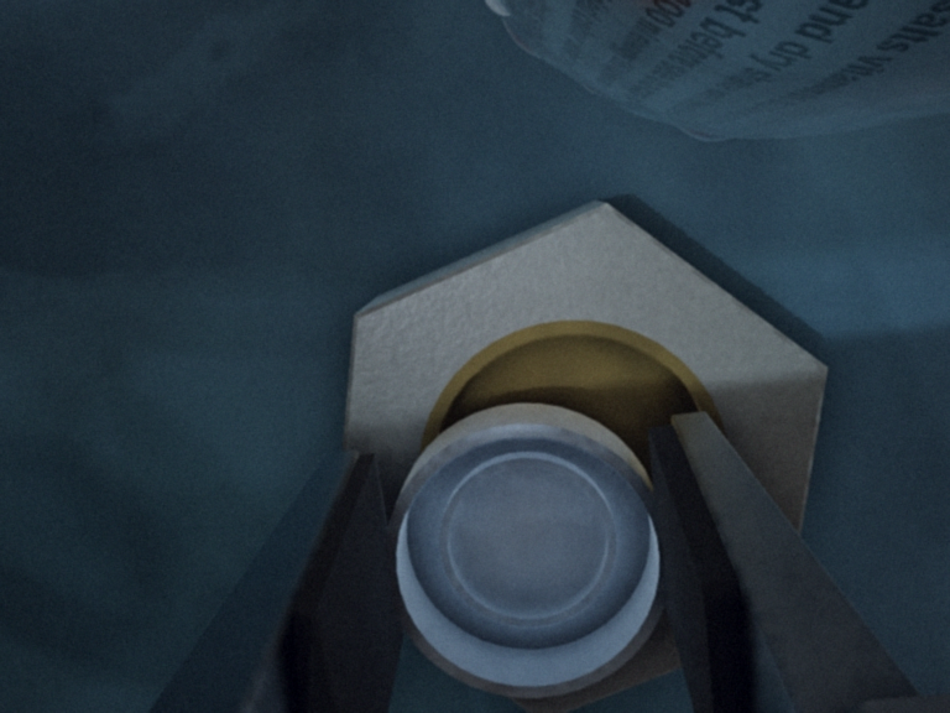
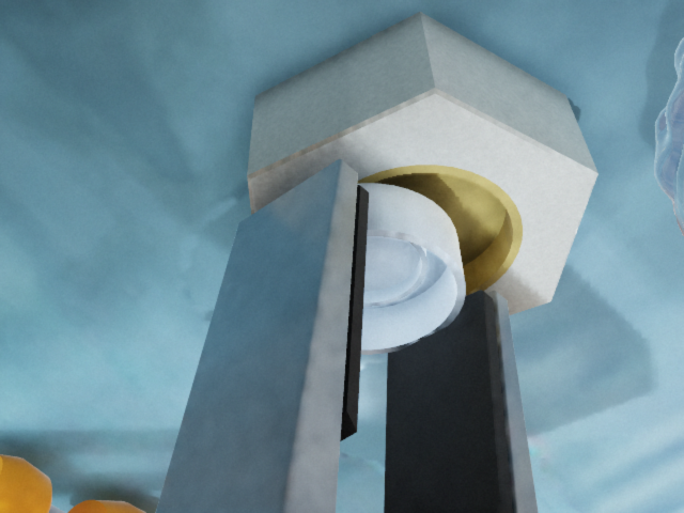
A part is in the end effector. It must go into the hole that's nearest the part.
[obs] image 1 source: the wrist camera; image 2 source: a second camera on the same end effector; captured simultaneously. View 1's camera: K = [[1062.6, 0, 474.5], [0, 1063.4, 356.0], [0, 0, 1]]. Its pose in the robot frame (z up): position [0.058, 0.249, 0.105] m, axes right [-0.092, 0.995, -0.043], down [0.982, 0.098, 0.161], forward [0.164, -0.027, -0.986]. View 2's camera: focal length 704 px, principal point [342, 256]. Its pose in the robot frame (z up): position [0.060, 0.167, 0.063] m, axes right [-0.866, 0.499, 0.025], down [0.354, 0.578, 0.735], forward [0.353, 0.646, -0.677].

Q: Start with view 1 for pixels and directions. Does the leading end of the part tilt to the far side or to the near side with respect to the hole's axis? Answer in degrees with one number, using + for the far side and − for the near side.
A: -1

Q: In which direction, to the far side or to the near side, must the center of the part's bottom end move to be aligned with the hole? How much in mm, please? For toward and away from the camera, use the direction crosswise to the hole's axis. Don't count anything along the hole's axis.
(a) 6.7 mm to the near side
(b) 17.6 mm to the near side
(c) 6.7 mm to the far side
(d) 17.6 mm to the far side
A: a

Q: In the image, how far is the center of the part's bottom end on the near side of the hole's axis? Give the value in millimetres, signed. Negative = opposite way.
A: -6.7
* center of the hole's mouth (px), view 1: [573, 474]
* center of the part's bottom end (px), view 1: [527, 530]
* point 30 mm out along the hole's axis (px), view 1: [587, 554]
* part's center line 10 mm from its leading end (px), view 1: [527, 557]
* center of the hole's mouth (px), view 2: [415, 246]
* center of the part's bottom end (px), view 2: [366, 248]
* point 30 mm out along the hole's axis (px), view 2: [432, 383]
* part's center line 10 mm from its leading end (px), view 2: [367, 289]
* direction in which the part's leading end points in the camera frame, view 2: [-0.01, -0.73, 0.68]
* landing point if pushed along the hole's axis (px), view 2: [365, 245]
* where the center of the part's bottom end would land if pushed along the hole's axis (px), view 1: [527, 528]

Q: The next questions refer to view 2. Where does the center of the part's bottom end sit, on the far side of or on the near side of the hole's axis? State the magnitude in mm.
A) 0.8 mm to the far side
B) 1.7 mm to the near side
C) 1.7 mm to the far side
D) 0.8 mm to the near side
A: B
